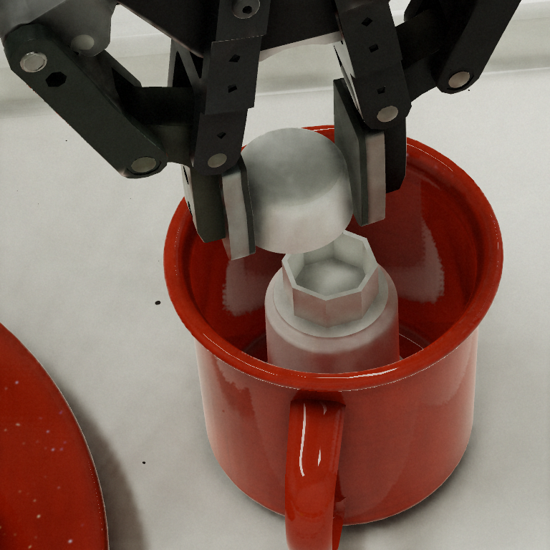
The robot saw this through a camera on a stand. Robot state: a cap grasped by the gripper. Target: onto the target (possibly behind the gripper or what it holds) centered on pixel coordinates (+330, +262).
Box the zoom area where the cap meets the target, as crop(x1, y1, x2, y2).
crop(160, 100, 450, 390)
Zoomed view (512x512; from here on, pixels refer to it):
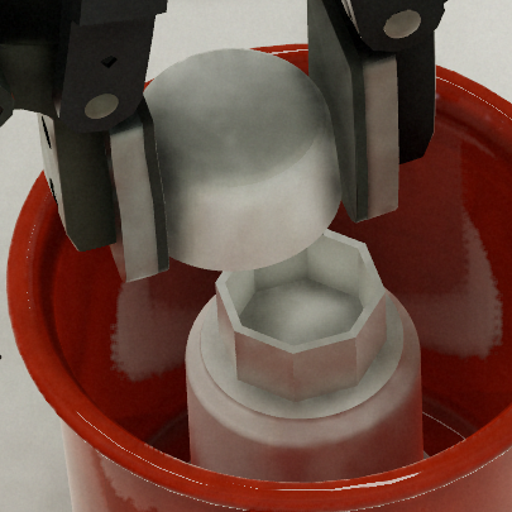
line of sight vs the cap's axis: 40.0 degrees
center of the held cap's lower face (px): (234, 186)
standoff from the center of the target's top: 29.9 mm
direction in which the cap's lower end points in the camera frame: [0.06, 0.62, 0.79]

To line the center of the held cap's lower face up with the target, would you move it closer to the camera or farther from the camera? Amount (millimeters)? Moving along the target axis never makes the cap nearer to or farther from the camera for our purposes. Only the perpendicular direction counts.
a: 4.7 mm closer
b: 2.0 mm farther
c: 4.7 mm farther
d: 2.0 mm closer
c
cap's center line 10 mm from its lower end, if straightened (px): (232, 142)
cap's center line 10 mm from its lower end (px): (231, 143)
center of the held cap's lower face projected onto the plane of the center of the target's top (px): (242, 313)
